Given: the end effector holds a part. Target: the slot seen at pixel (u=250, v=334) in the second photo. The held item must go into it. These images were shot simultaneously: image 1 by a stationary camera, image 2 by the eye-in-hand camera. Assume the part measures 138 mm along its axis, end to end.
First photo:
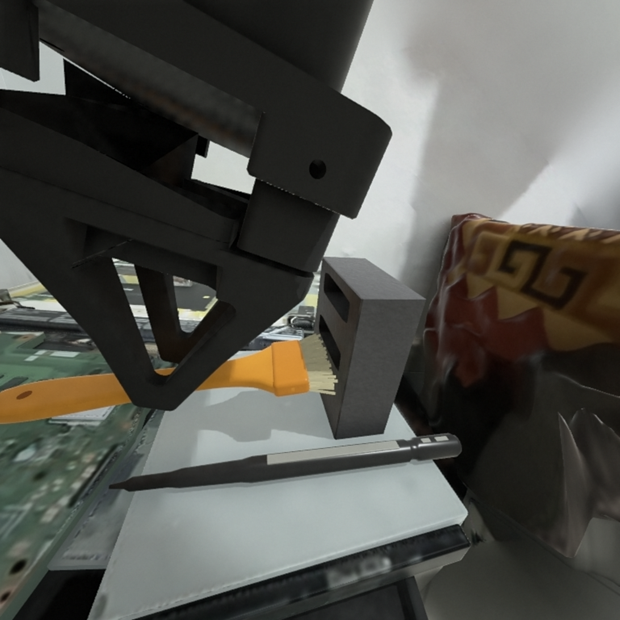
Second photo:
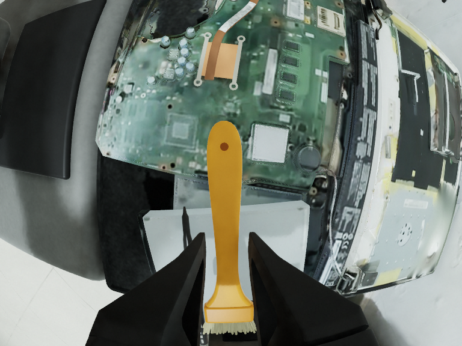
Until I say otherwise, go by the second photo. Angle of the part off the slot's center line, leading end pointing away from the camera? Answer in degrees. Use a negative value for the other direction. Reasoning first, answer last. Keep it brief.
If it were straight, the part would be seen about 38° from end-on
It's seen about 45° from end-on
Its tail end leans 45 - 38 = 7° away from the camera, so its leading end points toward the camera
So: -7

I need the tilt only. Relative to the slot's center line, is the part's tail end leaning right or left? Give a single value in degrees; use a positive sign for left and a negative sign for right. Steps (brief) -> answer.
Leading end at (229, 331)
50 mm back along its center line: (227, 273)
If it were straight, that would be at (225, 278)
The difference has a component of 2.3 px right
At about 1.73 px/mm, that's 2.3 / 1.73 = 1.3 mm
Its tail end leans asin(1.3 / 50) = 1° that way, so its leading end points left
So: -1

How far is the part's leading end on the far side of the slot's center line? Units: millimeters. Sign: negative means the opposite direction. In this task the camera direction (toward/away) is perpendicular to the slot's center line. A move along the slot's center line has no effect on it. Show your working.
The second photo: leading end at (229, 331), slot at (250, 334)
The first photo: leading end at (328, 359), slot at (328, 339)
Let g be the gap along the axis, d the offset away from the second photo's camera, and s the offset to the right in the second photo
s ≈ -14.3 mm
In the second photo it looks 2.4 mm out along the axis: 0.6 g + 0.8 d + 0.06 s = 2.4
In the first photo it looks 0.3 mm out along the axis: 0.96 g + 0.16 d + 0.23 s = 0.3
Solving: g = 3.5 mm, d = 1.4 mm
So: 1.4

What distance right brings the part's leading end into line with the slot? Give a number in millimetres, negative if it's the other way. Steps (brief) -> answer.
Leading end at (229, 331), slot at (250, 334)
Gap along the axis ≈ 3.5 mm
Pushed straight in, it lands at (230, 334)
Its miss has a component of 20.5 px left
Scale that way ≈ 1.44 px/mm
Offset = 20.5 / 1.44 = 14.2 mm
So: 14.2
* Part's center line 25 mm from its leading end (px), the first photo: (274, 366)
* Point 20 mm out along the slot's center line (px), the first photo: (289, 340)
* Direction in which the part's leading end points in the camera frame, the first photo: [0.99, -0.10, 0.13]
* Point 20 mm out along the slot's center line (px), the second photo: (250, 317)
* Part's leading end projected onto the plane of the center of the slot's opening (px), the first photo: (335, 359)

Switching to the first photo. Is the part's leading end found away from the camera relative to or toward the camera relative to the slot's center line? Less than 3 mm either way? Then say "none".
Toward

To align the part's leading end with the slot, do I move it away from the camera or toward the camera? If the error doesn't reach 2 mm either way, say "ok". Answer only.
Away
